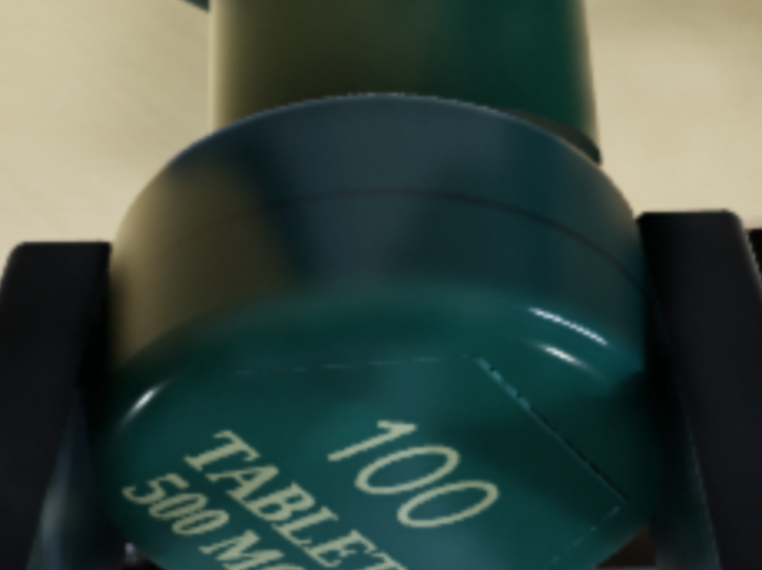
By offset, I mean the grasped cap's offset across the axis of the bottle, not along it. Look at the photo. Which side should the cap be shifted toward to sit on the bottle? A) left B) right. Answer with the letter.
B
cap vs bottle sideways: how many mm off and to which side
2.4 mm, left
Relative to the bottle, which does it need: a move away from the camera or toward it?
away
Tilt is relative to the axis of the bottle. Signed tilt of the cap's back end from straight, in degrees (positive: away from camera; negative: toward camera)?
-22°
